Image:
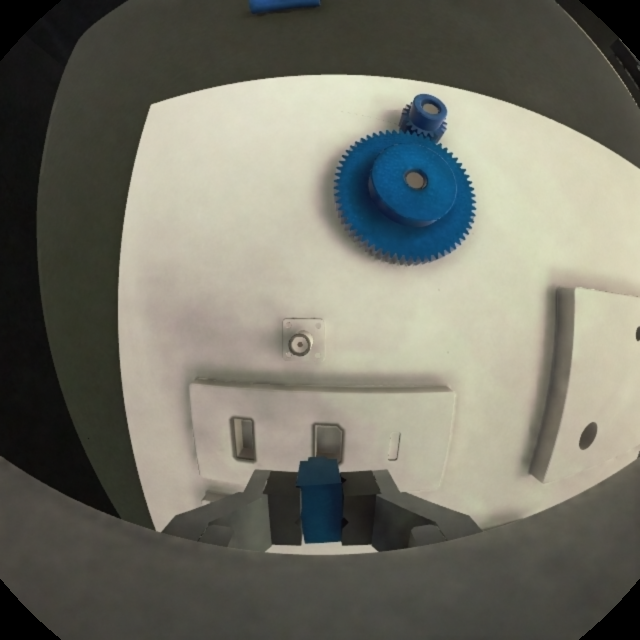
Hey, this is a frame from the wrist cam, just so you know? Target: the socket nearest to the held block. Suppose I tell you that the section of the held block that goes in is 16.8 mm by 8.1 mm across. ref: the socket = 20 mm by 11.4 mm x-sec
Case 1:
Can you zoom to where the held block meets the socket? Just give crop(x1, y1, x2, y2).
crop(250, 410, 400, 560)
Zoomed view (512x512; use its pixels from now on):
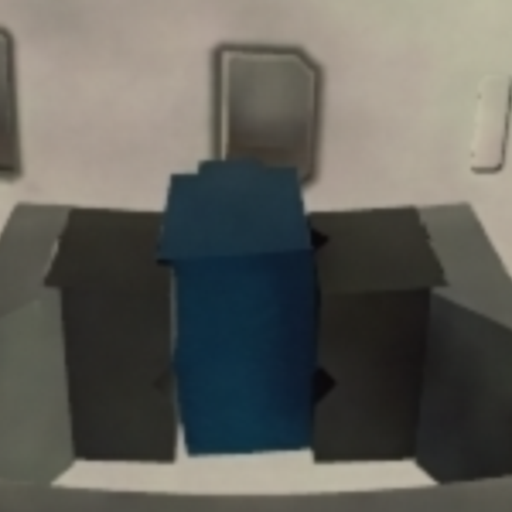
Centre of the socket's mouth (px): (267, 125)
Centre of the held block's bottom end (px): (244, 228)
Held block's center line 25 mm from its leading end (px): (247, 357)
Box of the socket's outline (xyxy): [221, 53, 315, 191]
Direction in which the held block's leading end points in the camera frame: [-0.01, 0.09, 1.00]
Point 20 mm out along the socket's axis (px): (262, 211)
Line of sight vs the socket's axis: 28 deg
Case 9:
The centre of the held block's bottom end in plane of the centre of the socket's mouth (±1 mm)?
No
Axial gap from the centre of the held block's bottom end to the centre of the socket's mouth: 21.8 mm
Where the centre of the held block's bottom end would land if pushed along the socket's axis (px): (252, 132)
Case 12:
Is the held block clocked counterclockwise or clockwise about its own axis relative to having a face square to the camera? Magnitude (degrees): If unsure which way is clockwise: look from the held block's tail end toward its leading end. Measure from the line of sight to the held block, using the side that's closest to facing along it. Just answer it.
Counterclockwise, 4 deg
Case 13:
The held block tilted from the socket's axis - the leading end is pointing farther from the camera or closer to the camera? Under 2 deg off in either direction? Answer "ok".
Farther
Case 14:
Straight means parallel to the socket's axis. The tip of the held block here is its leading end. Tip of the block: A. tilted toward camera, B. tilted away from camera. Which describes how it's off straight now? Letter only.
B
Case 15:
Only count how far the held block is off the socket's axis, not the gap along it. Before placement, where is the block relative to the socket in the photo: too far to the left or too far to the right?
It's too far to the left.
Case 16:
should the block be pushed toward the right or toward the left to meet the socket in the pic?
toward the right
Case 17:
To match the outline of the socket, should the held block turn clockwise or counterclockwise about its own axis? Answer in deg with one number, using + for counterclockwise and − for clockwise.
-6
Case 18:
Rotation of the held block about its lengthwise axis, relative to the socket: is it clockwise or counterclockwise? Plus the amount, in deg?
Counterclockwise, 6 deg
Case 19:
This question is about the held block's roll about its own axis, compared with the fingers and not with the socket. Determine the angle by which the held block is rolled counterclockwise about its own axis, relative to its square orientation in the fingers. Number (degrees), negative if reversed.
+5
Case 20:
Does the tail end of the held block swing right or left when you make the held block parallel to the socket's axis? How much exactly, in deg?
Left, 3 deg
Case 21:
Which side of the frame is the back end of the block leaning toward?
Right
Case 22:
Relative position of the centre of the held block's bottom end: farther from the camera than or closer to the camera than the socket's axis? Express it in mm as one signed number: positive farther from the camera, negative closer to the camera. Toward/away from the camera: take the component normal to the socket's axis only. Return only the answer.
+1.1
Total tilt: 8 deg
